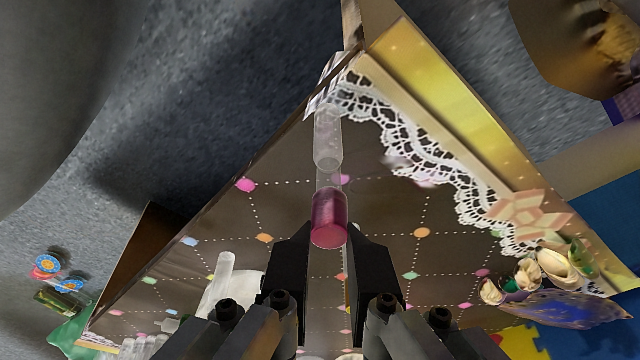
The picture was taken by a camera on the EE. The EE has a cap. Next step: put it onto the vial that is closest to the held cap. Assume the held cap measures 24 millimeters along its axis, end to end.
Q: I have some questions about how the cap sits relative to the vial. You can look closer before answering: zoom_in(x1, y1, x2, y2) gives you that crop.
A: zoom_in(290, 160, 390, 260)
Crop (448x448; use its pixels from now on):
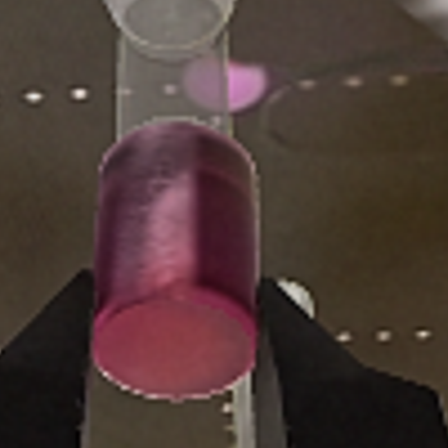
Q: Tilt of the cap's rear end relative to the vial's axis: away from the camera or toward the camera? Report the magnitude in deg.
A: Toward, 3°
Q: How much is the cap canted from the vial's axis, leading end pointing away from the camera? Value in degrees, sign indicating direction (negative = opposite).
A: 3
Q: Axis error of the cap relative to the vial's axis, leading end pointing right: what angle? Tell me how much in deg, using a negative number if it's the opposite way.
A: 2
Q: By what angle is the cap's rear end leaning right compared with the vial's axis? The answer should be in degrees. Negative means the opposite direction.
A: -2
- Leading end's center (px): (177, 178)
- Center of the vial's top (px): (174, 156)
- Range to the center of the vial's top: 16.5 cm
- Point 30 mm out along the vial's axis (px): (177, 388)
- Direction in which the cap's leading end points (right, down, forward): [0.04, -0.66, 0.75]
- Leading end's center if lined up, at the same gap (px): (174, 178)
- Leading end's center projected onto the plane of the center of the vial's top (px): (177, 157)
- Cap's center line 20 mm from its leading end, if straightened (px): (180, 330)
